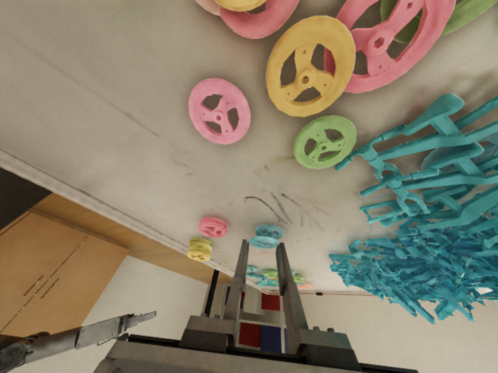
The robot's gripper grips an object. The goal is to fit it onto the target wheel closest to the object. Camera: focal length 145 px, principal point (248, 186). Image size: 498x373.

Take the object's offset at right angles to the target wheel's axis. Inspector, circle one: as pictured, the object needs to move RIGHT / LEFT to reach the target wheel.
Right

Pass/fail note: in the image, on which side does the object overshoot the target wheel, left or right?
Left

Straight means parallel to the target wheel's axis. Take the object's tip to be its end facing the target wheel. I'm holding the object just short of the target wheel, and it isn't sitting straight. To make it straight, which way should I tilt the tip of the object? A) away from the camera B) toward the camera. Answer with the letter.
A
